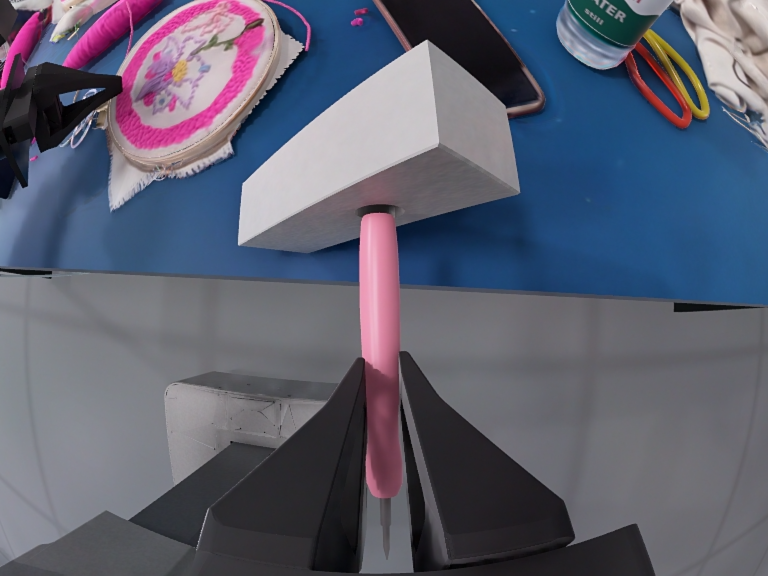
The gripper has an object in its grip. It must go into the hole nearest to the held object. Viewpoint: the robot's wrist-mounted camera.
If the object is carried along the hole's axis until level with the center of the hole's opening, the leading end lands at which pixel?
(377, 208)

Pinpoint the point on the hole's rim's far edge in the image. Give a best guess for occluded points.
(379, 219)

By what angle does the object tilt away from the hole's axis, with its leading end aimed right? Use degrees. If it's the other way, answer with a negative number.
0

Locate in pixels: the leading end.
(378, 217)

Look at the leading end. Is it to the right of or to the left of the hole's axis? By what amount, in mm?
1 mm left

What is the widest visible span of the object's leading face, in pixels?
34

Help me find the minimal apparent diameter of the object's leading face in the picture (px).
9

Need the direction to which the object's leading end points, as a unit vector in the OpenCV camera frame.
[-0.02, -1.00, 0.07]

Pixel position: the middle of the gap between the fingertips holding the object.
(382, 368)

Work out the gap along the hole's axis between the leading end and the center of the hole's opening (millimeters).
3

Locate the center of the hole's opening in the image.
(379, 212)

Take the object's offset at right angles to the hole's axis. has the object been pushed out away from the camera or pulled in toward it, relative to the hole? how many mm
pulled in toward the camera, 4 mm

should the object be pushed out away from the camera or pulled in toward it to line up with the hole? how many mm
pushed out away from the camera, 4 mm

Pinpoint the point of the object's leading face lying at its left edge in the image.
(361, 217)

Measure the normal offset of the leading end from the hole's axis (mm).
4
